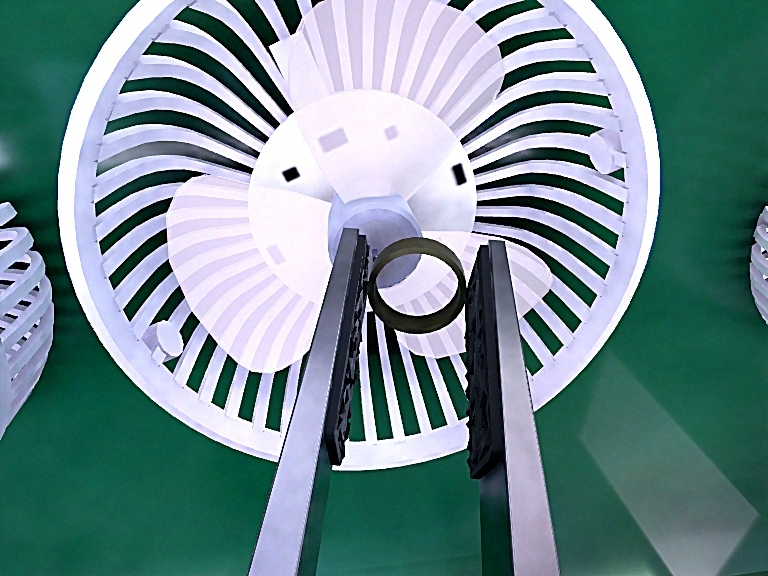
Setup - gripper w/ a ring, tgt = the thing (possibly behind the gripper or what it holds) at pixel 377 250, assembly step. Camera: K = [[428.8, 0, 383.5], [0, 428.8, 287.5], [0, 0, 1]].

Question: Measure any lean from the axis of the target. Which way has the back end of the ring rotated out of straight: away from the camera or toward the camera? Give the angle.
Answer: Toward the camera, 4°
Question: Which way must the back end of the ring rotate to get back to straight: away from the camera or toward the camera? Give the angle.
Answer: Away from the camera, 4°
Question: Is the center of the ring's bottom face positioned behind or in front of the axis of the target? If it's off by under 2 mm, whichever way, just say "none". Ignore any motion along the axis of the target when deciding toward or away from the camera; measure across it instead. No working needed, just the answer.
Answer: Behind
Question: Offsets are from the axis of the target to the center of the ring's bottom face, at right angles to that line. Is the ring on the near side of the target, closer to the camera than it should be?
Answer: No
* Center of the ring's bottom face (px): (416, 281)
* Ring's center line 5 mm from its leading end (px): (416, 289)
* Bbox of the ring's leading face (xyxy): [370, 237, 464, 320]
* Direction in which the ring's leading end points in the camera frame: [0.08, -0.48, 0.87]
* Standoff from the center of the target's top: 10.2 mm
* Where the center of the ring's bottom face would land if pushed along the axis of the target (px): (410, 266)
